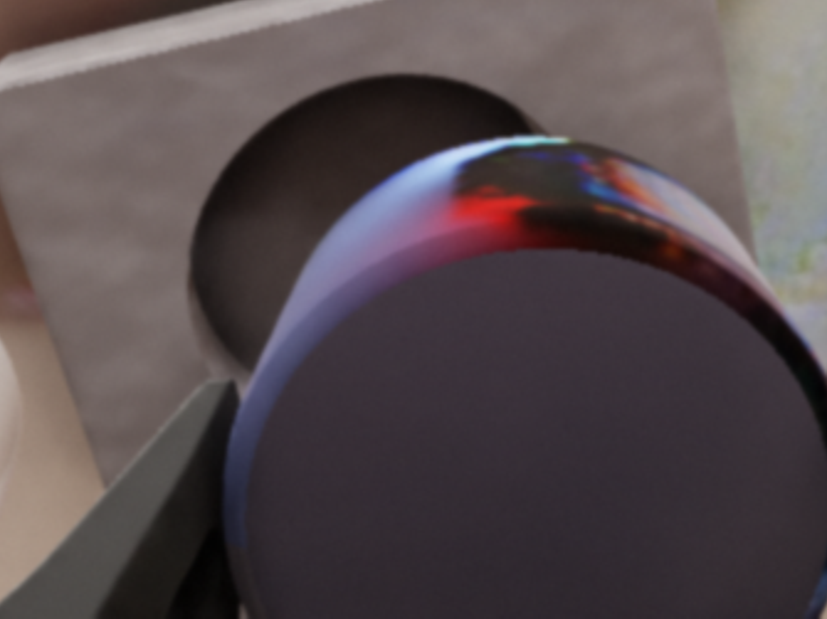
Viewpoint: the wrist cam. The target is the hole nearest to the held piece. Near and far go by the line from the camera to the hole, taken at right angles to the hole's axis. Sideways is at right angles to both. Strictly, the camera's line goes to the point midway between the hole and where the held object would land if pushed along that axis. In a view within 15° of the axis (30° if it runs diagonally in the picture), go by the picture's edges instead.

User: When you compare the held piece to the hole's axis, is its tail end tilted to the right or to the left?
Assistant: Left

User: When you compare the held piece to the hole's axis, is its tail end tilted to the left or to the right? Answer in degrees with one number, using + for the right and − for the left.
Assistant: -12.3

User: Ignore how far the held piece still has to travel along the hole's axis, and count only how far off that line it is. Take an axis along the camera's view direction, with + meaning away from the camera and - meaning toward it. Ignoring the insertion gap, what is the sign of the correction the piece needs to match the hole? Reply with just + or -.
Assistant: -

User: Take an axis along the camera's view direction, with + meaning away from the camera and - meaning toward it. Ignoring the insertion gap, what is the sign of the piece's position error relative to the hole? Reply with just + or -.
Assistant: +
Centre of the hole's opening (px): (401, 277)
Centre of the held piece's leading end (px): (529, 378)
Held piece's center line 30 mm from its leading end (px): (539, 504)
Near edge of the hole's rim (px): (297, 102)
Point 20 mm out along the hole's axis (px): (424, 322)
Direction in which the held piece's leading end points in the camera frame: [-0.04, -0.23, 0.97]
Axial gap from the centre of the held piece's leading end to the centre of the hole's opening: 38.5 mm
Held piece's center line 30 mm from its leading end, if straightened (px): (606, 495)
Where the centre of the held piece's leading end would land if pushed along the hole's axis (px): (464, 280)
